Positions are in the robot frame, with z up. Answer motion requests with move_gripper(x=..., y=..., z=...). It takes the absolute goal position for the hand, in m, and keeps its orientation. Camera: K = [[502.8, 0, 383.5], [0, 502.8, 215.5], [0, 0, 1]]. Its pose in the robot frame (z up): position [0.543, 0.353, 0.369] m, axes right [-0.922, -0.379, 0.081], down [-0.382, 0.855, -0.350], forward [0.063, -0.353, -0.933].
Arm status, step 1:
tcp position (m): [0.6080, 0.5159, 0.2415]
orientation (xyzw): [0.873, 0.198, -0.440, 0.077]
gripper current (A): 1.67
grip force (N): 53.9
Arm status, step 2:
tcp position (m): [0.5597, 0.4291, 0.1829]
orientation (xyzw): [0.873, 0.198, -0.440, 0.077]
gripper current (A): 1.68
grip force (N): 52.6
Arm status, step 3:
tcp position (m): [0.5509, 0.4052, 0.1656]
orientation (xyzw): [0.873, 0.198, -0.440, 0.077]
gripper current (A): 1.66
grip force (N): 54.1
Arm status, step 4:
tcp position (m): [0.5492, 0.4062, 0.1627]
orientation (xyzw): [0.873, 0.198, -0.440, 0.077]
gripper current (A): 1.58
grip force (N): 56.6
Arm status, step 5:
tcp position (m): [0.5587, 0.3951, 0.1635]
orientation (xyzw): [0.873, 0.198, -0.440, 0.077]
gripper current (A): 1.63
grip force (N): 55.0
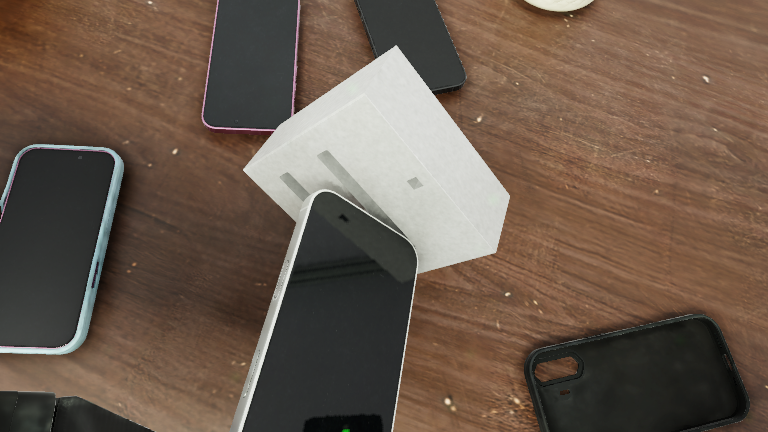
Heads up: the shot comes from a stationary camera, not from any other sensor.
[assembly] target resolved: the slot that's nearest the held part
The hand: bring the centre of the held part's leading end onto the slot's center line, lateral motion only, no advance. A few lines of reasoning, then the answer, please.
Now at [0.5587, 0.3951, 0.1635]
Move by [0.0033, -0.0008, 0.0021]
x: 0.5587 + 0.0033 = 0.5620
y: 0.3951 - 0.0008 = 0.3943
z: 0.1635 + 0.0021 = 0.1656
So: move_gripper(x=0.5620, y=0.3943, z=0.1656)
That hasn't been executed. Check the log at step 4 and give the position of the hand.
[0.5492, 0.4062, 0.1627]
